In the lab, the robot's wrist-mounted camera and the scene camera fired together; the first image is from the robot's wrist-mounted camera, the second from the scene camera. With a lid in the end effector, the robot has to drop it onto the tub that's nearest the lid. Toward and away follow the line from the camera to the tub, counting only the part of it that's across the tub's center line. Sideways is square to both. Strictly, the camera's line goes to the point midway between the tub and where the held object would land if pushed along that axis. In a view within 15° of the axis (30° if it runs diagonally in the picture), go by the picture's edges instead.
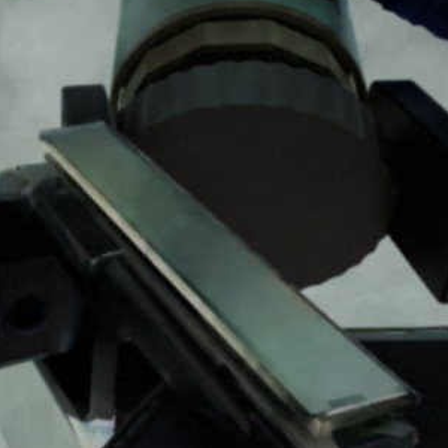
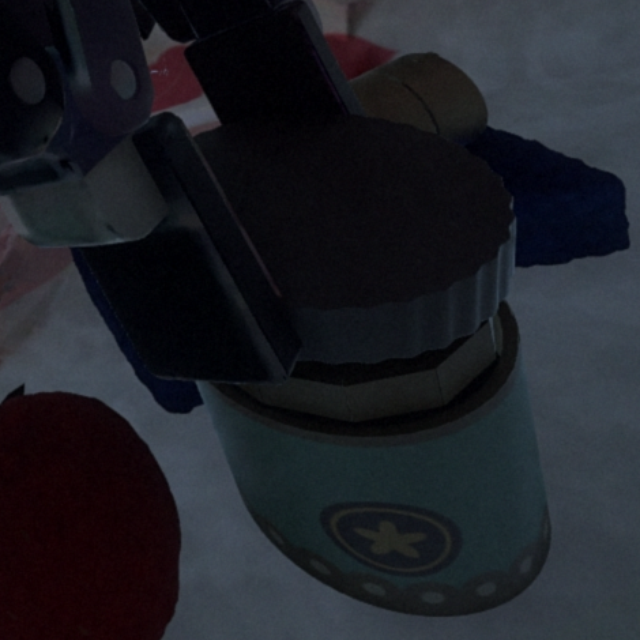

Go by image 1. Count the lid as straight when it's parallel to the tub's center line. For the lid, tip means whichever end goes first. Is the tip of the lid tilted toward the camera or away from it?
toward

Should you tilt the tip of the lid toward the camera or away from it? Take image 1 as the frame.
away

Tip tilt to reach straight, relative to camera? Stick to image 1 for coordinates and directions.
6° away from the camera.
